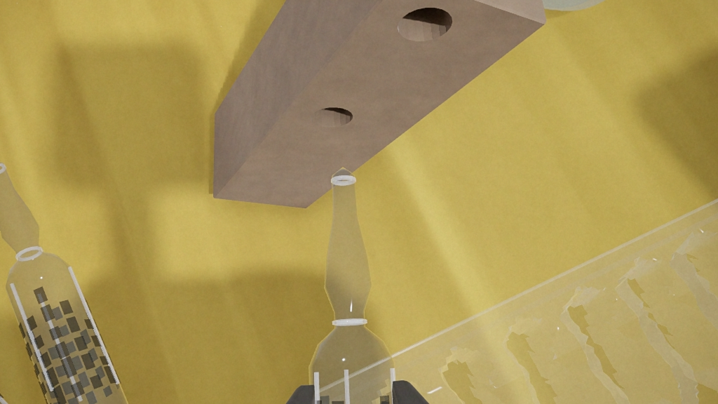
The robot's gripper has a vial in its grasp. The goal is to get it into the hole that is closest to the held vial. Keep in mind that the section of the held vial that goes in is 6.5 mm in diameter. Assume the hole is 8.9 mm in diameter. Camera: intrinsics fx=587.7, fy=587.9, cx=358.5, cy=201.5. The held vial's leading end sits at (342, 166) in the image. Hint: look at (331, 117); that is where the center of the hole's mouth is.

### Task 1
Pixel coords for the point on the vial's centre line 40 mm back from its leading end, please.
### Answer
(351, 364)
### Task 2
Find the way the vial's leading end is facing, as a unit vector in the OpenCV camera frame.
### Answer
[-0.05, -0.96, 0.26]
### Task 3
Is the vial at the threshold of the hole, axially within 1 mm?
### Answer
no
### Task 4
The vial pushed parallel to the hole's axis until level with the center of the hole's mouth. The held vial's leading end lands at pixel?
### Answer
(340, 125)
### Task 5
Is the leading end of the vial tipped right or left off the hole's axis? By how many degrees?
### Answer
right, 1 deg
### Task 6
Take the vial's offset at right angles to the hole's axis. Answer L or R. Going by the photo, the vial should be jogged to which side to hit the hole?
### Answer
L
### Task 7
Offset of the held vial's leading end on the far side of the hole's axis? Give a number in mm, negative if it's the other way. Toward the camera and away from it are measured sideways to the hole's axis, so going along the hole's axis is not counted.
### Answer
3.6
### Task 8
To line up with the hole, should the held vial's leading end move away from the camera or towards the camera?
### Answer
towards
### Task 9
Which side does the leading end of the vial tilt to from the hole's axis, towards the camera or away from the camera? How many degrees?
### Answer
towards, 4 deg
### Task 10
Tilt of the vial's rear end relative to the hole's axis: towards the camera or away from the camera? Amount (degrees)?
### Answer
away, 4 deg
